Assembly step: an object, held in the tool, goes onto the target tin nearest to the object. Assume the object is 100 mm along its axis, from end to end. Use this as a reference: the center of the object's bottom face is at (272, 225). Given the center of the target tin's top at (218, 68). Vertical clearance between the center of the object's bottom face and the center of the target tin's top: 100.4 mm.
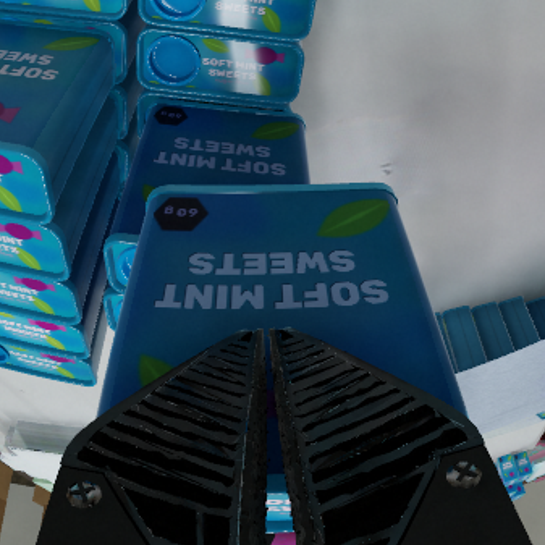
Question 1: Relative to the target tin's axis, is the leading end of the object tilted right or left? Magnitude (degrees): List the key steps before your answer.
Leading end at (272, 225)
50 mm back along its center line: (277, 343)
If it were straight, that would be at (278, 350)
The difference has a component of 2.3 px left
At about 3.67 px/mm, that's 2.3 / 3.67 = 0.6 mm
Its tail end leans asin(0.6 / 50) = 1° that way, so its leading end points right
Answer: Right, 1°
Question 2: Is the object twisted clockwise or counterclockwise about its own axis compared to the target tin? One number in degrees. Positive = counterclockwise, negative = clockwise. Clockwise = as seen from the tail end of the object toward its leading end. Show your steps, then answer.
Across its leading end, its midline runs from (151, 224) to (392, 220)
Matched to the target tin, that would run from (150, 212) to (389, 232)
So it's rolled about 8° counterclockwise
Answer: 8
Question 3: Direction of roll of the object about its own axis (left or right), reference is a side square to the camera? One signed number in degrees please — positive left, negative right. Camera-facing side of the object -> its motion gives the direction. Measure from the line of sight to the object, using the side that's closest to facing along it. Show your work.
Across its leading end, its midline runs from (151, 224) to (392, 220)
Square to the camera, that would run from (151, 226) to (392, 219)
So it's rolled about 1° right
Answer: -1
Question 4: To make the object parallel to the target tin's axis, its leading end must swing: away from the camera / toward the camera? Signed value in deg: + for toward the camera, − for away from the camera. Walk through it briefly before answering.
If it were straight, the object would be seen about 46° from end-on
It's seen about 42° from end-on
Its tail end leans 46 - 42 = 4° toward the camera, so its leading end points away from the camera
Answer: 4
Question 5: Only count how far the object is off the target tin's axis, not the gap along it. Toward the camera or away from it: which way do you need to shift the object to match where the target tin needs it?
Toward
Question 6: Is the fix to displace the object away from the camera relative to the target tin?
No
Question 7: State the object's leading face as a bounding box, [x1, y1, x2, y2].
[148, 182, 395, 261]
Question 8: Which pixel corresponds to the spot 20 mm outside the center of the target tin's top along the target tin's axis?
(215, 88)
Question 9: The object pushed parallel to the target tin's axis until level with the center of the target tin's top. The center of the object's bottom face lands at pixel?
(267, 81)
